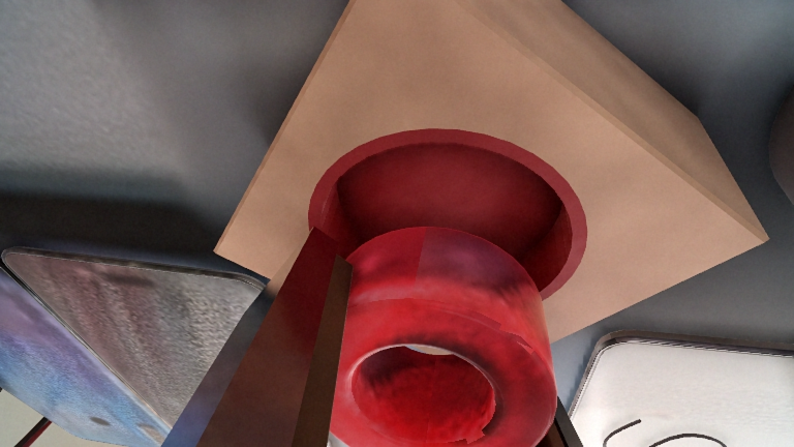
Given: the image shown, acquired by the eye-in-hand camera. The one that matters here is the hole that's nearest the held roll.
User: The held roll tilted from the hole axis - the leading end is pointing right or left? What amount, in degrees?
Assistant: Right, 1°
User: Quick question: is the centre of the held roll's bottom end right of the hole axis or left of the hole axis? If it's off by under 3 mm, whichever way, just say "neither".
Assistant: neither
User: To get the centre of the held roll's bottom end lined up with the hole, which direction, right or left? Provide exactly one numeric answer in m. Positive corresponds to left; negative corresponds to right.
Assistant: -0.0001
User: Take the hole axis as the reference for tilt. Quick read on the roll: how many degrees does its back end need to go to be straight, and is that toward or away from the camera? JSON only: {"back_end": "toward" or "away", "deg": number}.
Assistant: {"back_end": "away", "deg": 14}
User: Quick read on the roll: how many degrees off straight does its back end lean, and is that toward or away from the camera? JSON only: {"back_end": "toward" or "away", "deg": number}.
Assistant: {"back_end": "toward", "deg": 14}
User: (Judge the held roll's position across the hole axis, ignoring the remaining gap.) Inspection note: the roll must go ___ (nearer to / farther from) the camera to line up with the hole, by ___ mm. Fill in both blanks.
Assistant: Nearer to, 9.9 mm
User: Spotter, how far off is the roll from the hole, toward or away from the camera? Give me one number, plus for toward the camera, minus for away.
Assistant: -9.9 mm
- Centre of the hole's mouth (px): [441, 245]
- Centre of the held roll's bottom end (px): [433, 313]
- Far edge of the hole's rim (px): [433, 314]
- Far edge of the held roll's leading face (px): [425, 383]
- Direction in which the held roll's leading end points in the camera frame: [0.16, -0.51, 0.84]
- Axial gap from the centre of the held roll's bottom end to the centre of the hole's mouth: 0.0047 m
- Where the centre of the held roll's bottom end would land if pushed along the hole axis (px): [436, 288]
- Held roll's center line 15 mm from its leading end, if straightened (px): [422, 415]
